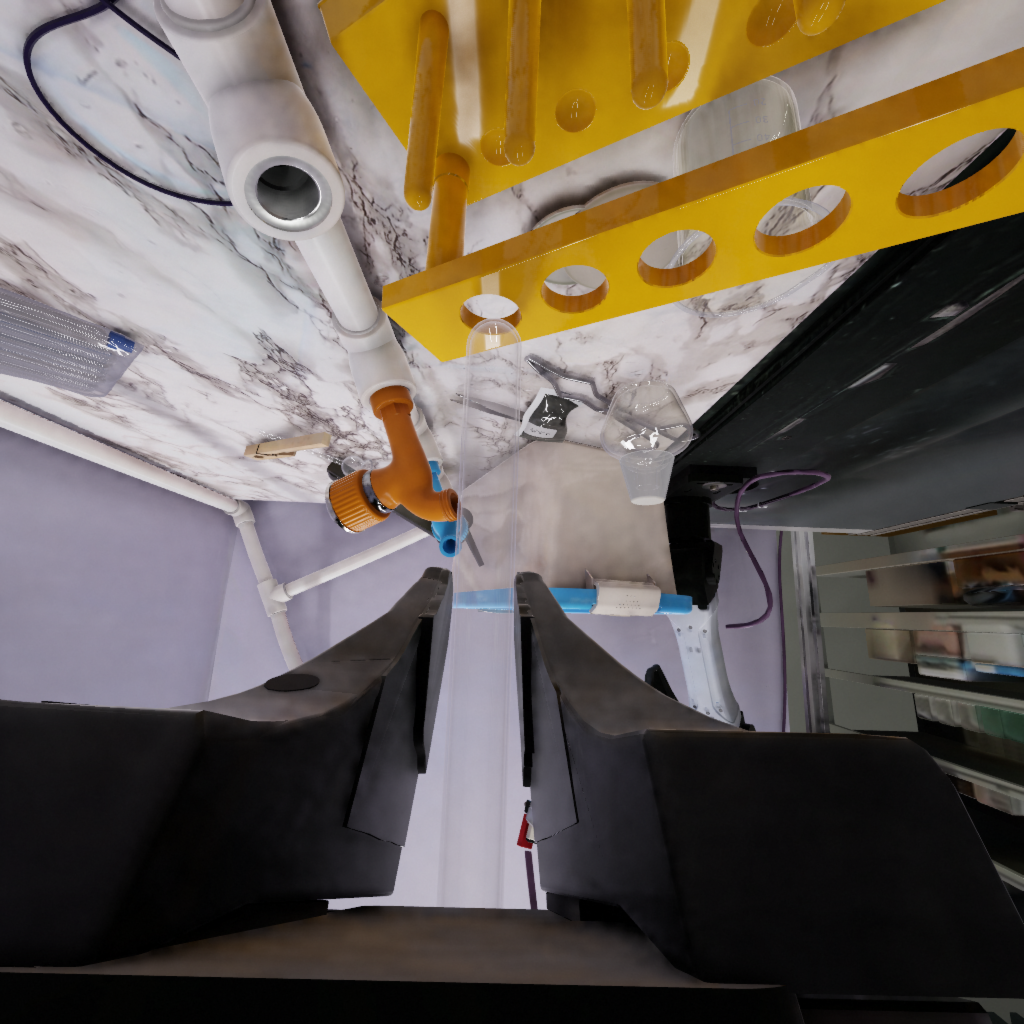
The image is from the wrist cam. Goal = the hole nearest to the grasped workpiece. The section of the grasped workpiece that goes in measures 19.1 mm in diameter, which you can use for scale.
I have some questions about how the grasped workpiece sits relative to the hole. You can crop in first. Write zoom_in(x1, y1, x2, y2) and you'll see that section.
zoom_in(320, 210, 570, 460)
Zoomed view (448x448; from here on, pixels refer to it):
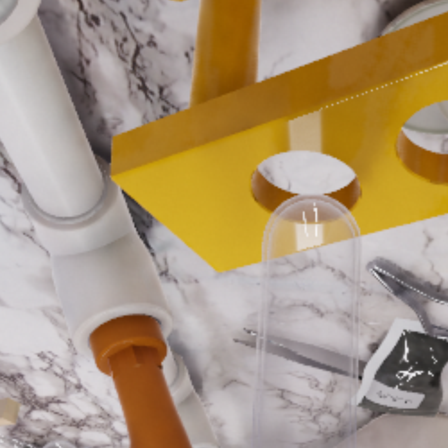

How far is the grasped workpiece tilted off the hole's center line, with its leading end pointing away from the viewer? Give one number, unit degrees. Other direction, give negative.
-4

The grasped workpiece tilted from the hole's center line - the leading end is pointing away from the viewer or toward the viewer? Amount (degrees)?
Toward, 4°

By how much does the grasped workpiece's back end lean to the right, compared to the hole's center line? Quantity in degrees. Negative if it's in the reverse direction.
0

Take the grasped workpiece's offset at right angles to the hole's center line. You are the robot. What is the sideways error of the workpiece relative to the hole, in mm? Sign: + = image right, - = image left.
+1.8 mm

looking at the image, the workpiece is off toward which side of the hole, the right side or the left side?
the right side

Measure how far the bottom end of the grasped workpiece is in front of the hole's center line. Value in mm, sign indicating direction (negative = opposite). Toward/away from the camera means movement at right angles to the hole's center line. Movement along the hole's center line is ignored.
2.9

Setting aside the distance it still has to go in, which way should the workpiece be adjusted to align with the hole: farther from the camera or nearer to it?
Farther

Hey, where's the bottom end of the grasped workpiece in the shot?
[314, 201]

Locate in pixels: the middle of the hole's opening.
[305, 189]

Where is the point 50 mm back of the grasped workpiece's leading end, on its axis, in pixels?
[303, 445]

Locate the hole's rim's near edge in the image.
[307, 152]

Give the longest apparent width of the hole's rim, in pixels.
108 px

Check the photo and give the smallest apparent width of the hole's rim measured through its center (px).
70 px

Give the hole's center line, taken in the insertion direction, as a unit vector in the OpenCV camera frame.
[0.03, -0.97, 0.22]

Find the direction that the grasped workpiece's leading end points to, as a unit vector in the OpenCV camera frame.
[0.03, -0.99, 0.16]

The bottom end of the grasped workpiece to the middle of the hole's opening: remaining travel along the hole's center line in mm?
4.7 mm

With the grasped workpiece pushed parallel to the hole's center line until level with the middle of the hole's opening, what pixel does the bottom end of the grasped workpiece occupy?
[315, 181]

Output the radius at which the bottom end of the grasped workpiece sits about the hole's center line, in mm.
3.5 mm
